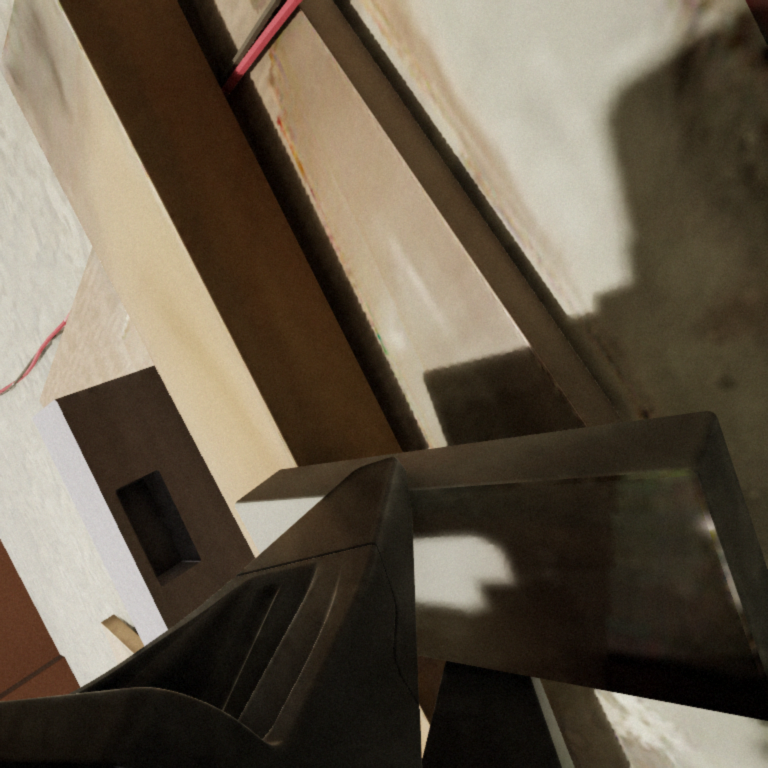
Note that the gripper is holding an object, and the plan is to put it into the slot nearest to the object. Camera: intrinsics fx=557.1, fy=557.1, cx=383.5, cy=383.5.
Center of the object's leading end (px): [290, 550]
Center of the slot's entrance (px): [159, 527]
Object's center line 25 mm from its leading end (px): [351, 551]
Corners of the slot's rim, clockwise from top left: [114, 490], [158, 469], [201, 560], [161, 587]
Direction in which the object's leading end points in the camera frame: [-0.72, 0.18, 0.67]
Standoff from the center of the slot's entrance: 97.4 mm
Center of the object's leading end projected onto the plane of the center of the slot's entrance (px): [156, 551]
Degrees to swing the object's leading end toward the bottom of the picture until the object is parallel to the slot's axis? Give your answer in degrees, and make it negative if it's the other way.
1
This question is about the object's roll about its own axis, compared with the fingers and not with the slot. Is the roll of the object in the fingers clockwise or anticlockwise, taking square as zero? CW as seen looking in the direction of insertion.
Clockwise
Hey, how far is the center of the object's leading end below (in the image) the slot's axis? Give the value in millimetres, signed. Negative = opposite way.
9.7
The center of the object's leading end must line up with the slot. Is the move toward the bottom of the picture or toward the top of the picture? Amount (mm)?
9.7 mm up
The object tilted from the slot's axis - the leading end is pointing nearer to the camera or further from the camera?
Nearer
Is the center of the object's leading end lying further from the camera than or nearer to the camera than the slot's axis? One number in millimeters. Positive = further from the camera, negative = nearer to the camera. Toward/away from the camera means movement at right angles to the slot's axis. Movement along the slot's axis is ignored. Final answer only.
-0.8
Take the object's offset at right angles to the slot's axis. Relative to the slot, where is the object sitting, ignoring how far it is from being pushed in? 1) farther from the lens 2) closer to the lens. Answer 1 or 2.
2
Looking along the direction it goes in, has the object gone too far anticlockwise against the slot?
Yes
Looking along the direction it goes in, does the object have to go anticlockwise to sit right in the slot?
No
